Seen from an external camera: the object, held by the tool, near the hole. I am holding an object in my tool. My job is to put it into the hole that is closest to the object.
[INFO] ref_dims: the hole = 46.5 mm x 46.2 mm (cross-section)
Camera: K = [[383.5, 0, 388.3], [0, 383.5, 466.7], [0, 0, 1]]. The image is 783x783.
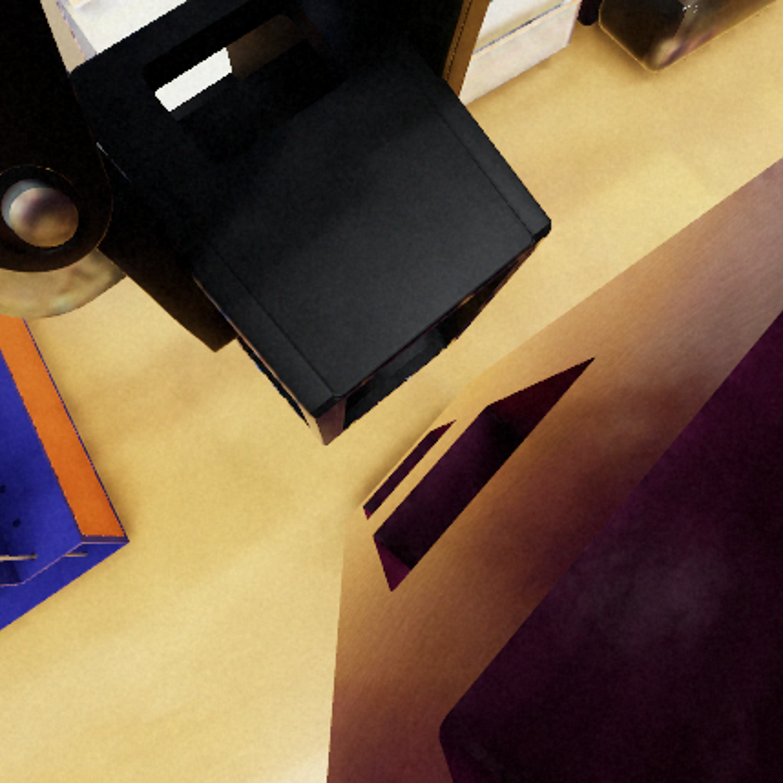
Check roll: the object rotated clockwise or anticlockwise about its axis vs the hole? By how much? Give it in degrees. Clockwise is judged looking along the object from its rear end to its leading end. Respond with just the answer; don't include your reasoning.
2° anticlockwise
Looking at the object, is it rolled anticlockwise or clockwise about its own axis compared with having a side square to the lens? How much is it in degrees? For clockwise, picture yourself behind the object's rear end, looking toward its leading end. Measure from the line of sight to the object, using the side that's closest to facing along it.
19° anticlockwise
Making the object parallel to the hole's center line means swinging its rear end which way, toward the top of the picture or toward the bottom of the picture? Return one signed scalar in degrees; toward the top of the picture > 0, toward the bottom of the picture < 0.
-8
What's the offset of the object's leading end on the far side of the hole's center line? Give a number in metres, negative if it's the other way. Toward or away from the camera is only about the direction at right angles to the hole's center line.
-0.001
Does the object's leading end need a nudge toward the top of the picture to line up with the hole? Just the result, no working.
No
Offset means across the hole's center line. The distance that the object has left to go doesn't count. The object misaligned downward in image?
No
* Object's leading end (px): [411, 365]
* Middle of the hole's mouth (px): [453, 470]
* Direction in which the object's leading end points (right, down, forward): [0.64, 0.77, 0.06]
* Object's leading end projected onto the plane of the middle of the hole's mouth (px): [487, 436]
